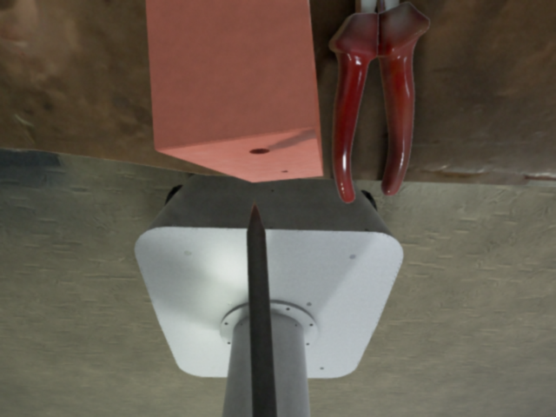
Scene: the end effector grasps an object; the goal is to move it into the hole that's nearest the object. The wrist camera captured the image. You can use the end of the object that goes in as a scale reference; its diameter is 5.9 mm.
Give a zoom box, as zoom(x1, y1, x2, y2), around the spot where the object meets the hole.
zoom(150, 140, 320, 310)
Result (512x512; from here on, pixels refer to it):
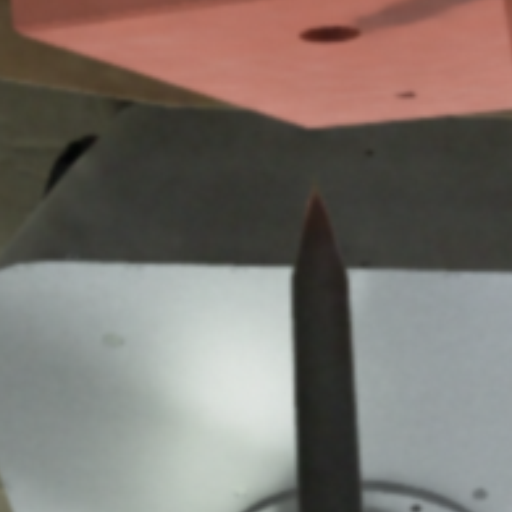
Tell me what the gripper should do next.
Swing the object's back end 22 deg to the far side, pivoting on its leading end. Move the object 2.7 mm right and 0.7 mm to the far side. Then guide it straight in.
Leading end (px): (314, 174)
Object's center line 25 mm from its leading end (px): (326, 409)
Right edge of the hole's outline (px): (361, 33)
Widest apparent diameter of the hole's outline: 62 px
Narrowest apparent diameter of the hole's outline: 16 px
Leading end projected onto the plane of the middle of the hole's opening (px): (305, 34)
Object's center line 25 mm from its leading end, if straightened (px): (329, 401)
